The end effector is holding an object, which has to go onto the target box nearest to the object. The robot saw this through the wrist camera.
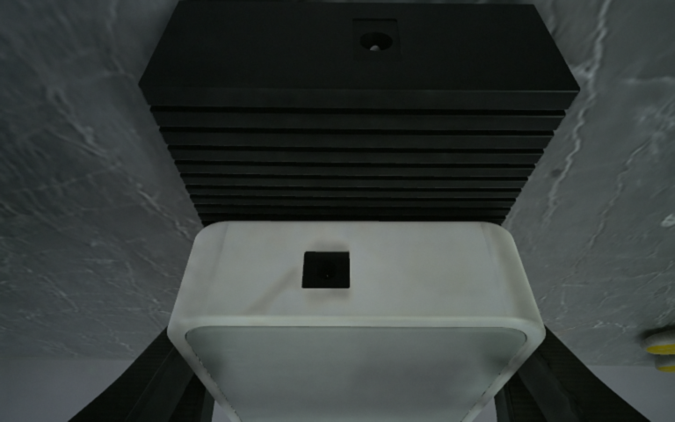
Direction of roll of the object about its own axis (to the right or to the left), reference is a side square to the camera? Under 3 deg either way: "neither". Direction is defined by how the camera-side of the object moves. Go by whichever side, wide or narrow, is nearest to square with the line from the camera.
neither
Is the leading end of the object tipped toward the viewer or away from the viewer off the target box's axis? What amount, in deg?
5 deg away
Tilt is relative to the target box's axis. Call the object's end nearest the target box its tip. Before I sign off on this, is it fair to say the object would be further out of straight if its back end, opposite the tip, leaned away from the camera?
No
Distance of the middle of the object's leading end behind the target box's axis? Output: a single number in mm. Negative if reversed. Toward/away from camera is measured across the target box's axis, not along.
10.4
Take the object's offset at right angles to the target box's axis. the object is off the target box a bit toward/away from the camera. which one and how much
away, 10.4 mm
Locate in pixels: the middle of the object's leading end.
(350, 327)
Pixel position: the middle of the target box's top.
(347, 292)
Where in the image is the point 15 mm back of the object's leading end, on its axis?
(350, 378)
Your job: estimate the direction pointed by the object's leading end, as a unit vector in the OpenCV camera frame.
[0.01, -0.75, 0.66]
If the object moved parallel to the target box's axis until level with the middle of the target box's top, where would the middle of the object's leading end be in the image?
(350, 307)
